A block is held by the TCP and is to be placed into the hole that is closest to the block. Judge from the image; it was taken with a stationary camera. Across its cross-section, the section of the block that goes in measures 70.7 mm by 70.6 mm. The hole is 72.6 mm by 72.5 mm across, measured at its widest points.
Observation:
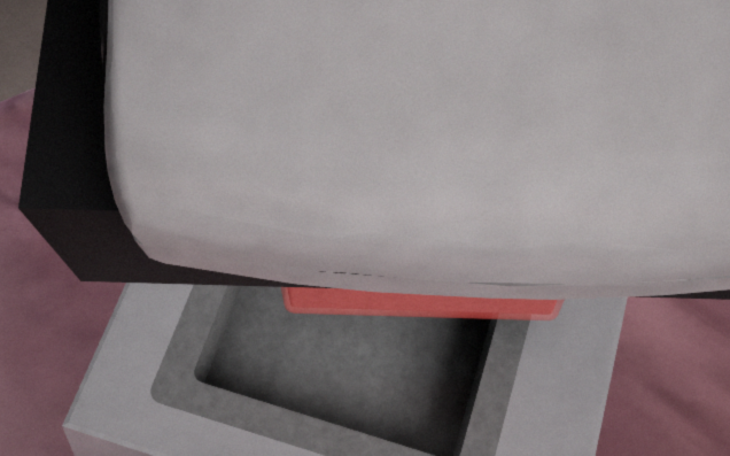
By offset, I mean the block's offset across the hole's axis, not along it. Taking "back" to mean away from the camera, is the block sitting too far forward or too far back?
too far back

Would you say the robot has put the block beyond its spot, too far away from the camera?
Yes

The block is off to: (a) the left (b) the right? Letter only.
b

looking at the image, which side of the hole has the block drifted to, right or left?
right

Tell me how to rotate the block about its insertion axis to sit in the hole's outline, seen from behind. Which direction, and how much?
Clockwise, 14.5 degrees

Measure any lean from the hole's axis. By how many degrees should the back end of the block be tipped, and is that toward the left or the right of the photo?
5.2°, toward the right.

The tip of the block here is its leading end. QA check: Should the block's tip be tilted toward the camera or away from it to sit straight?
The tip should be tilted 3.7° toward the camera.

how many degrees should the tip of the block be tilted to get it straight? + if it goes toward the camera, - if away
+3.7°

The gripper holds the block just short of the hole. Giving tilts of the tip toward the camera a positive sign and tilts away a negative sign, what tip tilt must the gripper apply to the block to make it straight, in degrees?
+3.7°
